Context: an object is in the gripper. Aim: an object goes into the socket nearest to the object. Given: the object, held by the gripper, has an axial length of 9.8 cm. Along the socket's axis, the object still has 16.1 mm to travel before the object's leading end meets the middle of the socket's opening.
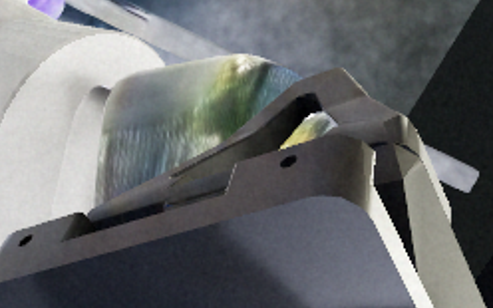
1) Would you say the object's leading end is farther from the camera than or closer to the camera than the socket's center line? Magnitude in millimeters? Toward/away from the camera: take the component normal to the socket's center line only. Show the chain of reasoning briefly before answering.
Leading end at [141, 167], socket at [99, 177]
Gap along the axis ≈ 16.1 mm
Pushed straight in, it lands at [105, 158]
Its miss has a component of 0.1 px farther from the camera
Scale that way ≈ 1.84 px/mm
Offset = 0.1 / 1.84 = 0.1 mm
Answer: 0.1 mm farther
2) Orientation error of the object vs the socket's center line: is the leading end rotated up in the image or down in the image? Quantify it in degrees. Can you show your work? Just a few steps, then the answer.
Leading end at [141, 167]
10 mm back along its center line: [157, 168]
If it were straight, that would be at [164, 174]
The difference has a component of 4.1 px up in the image
At about 2.98 px/mm, that's 4.1 / 2.98 = 1.4 mm
Its tail end leans asin(1.4 / 10) = 8° that way, so its leading end points down in the image
Answer: 8 degrees down
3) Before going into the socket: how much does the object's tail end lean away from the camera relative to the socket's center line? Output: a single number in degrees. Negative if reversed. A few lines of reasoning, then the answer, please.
Leading end at [141, 167]
10 mm back along its center line: [157, 168]
If it were straight, that would be at [164, 174]
The difference has a component of 6.2 px closer to the camera
At about 1.73 px/mm, that's 6.2 / 1.73 = 3.6 mm
Its tail end leans asin(3.6 / 10) = 21° that way, so its leading end points farther from the camera
Answer: -21
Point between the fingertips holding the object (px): [344, 128]
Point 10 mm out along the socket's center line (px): [121, 184]
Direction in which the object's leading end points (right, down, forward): [-0.68, -0.02, 0.73]
